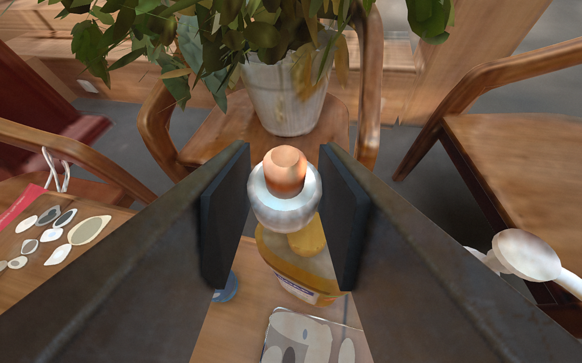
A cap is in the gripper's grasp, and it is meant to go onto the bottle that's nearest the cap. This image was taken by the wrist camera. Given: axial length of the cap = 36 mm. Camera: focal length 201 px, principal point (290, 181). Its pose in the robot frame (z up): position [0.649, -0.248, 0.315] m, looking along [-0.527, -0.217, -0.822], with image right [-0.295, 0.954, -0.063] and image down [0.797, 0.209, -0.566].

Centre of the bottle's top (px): (307, 228)
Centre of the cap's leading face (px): (285, 201)
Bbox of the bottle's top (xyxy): [285, 209, 328, 250]
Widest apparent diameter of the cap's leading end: 64 px
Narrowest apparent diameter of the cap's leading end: 58 px
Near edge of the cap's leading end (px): (286, 233)
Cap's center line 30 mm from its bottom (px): (285, 166)
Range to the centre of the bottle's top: 12.2 cm
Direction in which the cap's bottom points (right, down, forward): [-0.03, 0.50, 0.86]
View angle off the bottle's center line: 21°
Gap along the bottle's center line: 28.7 mm
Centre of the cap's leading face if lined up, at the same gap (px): (307, 205)
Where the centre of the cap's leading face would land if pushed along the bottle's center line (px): (289, 224)

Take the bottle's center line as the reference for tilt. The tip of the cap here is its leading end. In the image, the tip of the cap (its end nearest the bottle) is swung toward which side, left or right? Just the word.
left

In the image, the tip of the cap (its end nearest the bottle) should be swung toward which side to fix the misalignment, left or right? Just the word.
right

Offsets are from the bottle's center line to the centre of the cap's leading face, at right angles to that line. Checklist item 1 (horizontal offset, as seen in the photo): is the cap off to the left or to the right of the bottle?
Left

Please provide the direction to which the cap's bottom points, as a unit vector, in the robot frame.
[-0.05, -0.11, -0.99]

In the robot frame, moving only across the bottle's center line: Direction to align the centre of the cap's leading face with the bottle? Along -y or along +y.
+y

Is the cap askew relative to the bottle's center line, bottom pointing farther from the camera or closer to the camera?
Farther

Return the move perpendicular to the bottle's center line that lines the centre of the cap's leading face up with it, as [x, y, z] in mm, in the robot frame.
[-0.6, 10.8, 0.0]

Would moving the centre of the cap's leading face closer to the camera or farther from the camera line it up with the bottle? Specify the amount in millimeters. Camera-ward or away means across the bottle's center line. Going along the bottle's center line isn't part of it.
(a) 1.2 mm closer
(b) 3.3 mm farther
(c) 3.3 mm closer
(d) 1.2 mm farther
c

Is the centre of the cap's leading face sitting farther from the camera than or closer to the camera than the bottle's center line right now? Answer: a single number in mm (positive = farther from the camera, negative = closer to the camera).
3.3
